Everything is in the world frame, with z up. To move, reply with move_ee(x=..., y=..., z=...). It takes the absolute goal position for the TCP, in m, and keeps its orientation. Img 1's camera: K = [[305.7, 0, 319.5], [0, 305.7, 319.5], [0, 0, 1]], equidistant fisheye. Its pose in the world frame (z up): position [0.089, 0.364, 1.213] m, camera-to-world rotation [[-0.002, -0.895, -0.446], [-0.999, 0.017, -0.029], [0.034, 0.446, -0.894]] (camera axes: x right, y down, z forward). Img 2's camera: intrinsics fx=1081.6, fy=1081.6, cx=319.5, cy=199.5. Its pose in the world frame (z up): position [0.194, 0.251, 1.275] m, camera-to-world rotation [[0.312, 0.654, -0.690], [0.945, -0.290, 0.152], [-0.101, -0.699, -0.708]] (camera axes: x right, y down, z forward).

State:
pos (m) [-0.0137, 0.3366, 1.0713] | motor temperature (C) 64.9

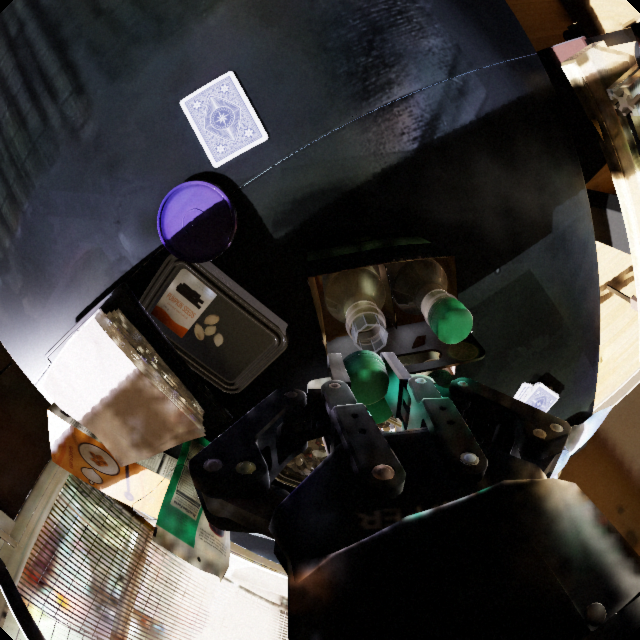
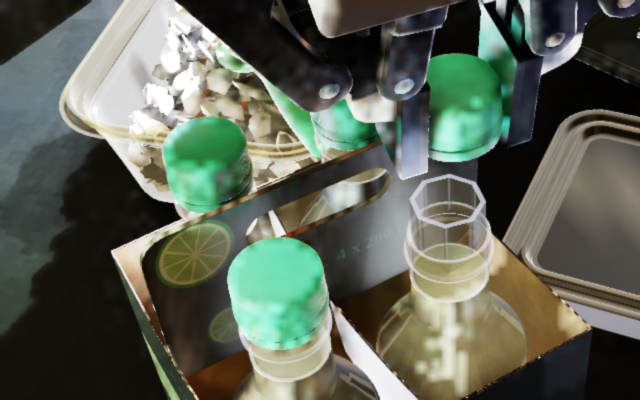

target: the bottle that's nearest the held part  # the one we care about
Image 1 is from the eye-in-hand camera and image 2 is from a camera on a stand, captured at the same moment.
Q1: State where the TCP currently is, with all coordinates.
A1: [-0.0137, 0.3366, 1.0713]
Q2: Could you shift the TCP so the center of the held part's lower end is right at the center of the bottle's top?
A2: move_ee(x=-0.0028, y=0.3294, z=1.0575)
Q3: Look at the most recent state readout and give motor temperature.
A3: 64.9 C
